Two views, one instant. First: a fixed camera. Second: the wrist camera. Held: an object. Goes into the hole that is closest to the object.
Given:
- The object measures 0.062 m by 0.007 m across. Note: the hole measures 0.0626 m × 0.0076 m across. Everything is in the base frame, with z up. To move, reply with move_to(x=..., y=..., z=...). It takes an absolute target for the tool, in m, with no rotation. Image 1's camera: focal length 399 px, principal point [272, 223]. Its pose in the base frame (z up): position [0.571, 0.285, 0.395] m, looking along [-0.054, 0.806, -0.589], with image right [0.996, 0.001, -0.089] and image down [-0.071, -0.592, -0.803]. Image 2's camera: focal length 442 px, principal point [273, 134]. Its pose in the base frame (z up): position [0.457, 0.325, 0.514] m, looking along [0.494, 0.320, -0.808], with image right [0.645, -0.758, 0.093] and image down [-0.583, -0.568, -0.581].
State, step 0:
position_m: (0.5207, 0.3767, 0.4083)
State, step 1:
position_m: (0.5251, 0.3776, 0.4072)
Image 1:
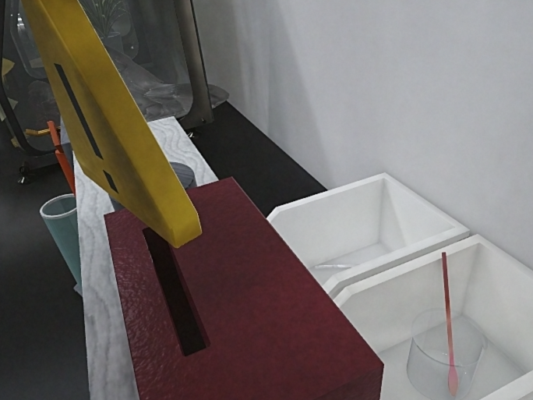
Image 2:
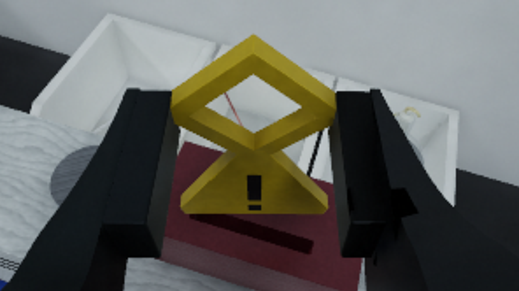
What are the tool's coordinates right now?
(0.5251, 0.3776, 0.4072)
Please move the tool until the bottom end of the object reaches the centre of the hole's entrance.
move_to(x=0.5273, y=0.3794, z=0.3768)
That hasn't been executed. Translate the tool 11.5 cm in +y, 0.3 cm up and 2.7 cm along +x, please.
move_to(x=0.5521, y=0.4926, z=0.4102)
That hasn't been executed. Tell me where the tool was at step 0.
(0.5207, 0.3767, 0.4083)
